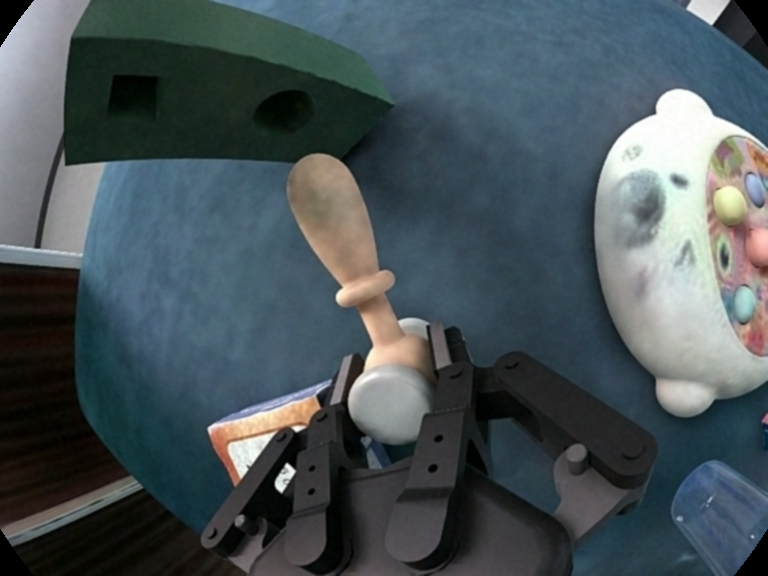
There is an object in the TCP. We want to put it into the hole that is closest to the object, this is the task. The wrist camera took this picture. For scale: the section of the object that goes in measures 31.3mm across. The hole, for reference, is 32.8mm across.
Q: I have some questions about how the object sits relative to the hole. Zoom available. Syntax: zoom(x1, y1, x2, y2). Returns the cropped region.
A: zoom(120, 20, 510, 410)
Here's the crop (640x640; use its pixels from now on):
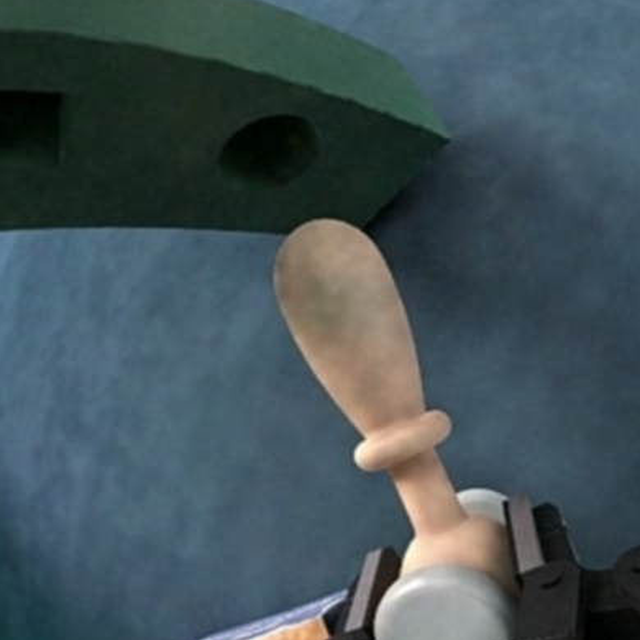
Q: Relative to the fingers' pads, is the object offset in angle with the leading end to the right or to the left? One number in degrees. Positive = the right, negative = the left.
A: 1
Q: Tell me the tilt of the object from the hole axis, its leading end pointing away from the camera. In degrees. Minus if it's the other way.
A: -12
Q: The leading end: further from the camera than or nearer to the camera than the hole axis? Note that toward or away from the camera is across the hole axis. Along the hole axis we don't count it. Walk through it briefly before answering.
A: Leading end at (307,226), hole at (269,155)
Gap along the axis ≈ 28.1 mm
Pushed straight in, it lands at (279,160)
Its miss has a component of 8.8 px further from the camera
Scale that way ≈ 2.11 px/mm
Offset = 8.8 / 2.11 = 4.2 mm
So: further
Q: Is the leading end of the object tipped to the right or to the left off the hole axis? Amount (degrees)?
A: left, 1°
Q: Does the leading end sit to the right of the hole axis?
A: yes
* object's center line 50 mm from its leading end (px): (377,385)
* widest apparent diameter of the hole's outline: 109 px
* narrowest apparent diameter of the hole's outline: 70 px
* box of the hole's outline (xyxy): [216, 114, 320, 192]
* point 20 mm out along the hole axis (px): (287,201)
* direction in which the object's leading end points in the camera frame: [-0.41, -0.91, -0.09]
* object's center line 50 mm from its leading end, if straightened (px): (373,380)
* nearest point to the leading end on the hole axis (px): (296,222)
